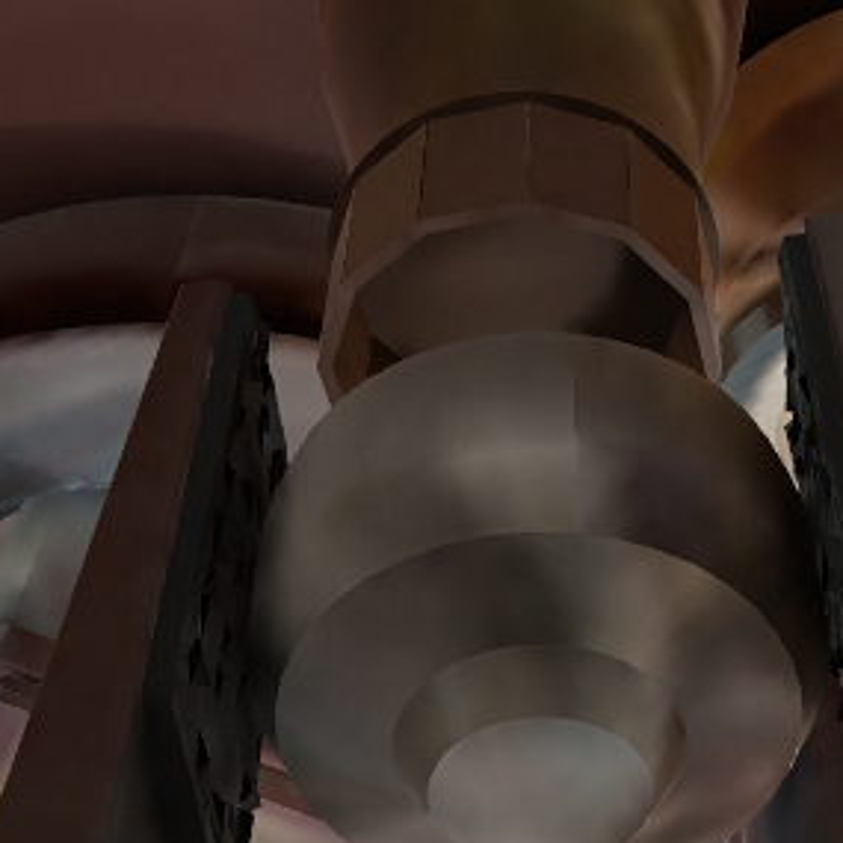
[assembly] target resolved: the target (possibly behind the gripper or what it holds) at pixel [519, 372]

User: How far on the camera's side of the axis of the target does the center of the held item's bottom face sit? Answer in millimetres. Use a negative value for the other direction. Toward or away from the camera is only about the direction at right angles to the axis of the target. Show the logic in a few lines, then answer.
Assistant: Leading end at [535, 538], target at [519, 372]
Gap along the axis ≈ 30.1 mm
Pushed straight on, it lands at [539, 316]
Its miss has a component of 56.7 px toward the camera
Scale that way ≈ 8.98 px/mm
Offset = 56.7 / 8.98 = 6.3 mm
Final answer: 6.3
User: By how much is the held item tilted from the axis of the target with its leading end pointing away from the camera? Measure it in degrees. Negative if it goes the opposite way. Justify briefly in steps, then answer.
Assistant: If it were straight, the held item would be seen about 41° from end-on
It's seen about 42° from end-on
Its back end leans 42 - 41 = 1° away from the camera, so its leading end points toward the camera
Final answer: -1
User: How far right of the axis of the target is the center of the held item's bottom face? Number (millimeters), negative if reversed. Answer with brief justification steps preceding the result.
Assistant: Leading end at [535, 538], target at [519, 372]
Gap along the axis ≈ 30.1 mm
Pushed straight on, it lands at [539, 316]
Its miss has a component of 18.5 px right
Scale that way ≈ 11.09 px/mm
Offset = 18.5 / 11.09 = 1.7 mm
Final answer: 1.7
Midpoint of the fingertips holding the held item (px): [530, 371]
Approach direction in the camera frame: [0.01, -0.58, 0.81]
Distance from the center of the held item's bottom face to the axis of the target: 6.5 mm
